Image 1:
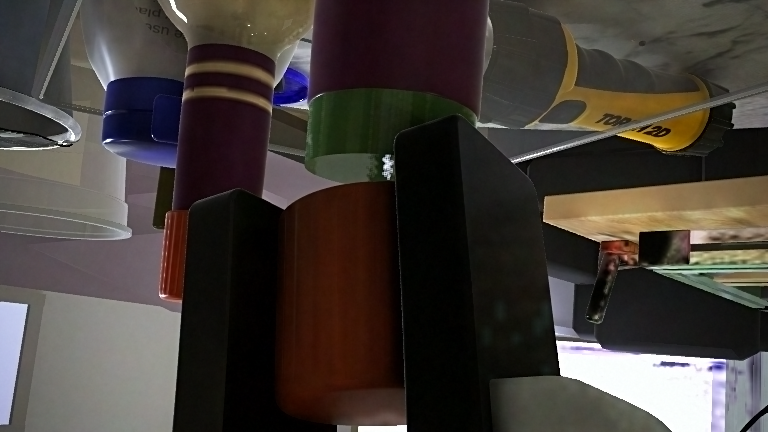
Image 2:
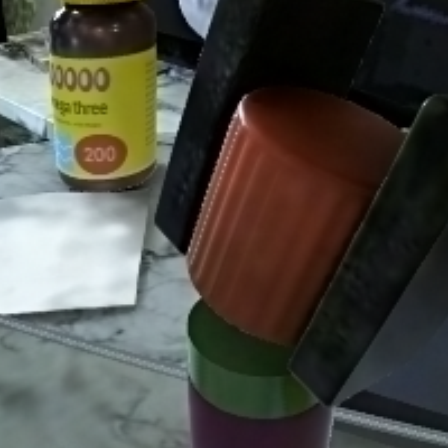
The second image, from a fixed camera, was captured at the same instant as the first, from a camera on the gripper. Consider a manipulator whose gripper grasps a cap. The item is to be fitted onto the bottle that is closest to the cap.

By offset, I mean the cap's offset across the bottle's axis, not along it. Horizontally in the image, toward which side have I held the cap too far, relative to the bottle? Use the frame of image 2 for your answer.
The right.
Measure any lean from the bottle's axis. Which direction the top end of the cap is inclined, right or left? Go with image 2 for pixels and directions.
It is inclined to the right.
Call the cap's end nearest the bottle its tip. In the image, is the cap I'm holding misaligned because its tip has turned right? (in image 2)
No
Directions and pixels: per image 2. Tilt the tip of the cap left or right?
Right
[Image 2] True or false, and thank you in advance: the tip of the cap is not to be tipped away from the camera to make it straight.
True
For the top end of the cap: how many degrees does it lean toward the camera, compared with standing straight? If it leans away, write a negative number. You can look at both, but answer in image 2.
+3°
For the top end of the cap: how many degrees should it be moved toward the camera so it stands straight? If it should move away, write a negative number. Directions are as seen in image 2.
-3°
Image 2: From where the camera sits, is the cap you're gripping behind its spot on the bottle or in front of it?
Behind
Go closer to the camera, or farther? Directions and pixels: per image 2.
Closer.
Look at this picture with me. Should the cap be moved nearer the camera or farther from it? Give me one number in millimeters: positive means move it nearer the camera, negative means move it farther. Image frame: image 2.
+0.9 mm
